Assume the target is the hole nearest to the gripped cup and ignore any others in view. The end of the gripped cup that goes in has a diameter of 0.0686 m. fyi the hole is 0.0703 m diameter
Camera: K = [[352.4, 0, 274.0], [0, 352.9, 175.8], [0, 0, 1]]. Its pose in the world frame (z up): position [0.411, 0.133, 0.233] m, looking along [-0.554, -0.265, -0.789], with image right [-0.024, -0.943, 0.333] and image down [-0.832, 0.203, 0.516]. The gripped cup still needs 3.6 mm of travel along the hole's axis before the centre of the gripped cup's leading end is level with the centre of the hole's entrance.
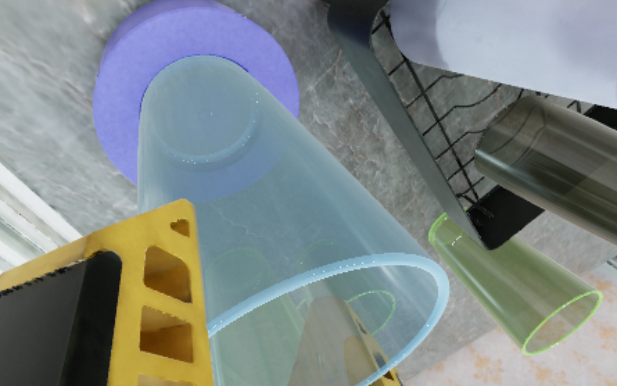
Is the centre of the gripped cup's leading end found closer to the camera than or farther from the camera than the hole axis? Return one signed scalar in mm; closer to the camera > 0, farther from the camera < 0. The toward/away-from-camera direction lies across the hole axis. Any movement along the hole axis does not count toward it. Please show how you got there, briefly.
Leading end at (203, 112), hole at (206, 118)
Gap along the axis ≈ 3.6 mm
Pushed straight in, it lands at (202, 110)
Its miss has a component of 9.0 px closer to the camera
Scale that way ≈ 1.69 px/mm
Offset = 9.0 / 1.69 = 5.3 mm
Answer: 5.3

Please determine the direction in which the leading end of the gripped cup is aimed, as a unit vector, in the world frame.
[0.11, 0.01, -0.99]

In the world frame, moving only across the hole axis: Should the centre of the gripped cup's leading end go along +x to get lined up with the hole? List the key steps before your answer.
Move right ≈ 0.0 mm, along [0.27, -0.96, 0.00]
Move farther from the camera ≈ 5.3 mm, along [-0.96, -0.27, 0.00]
x: 0.0 × 0.27 + 5.3 × -0.96 = -5.1 mm
Answer: No

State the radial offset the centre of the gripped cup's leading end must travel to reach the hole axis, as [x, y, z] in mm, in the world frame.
[-5.1, -1.4, 0.0]

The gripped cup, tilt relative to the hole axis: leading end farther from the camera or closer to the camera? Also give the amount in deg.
6° closer

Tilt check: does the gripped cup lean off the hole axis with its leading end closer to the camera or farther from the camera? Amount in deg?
6° closer

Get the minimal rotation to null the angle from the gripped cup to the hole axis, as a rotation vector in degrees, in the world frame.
[-1, 6, 0]
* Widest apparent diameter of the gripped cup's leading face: 119 px
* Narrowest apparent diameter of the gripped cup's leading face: 106 px
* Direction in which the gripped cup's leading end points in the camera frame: [-0.34, -0.60, 0.72]
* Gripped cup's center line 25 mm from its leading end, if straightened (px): (212, 132)
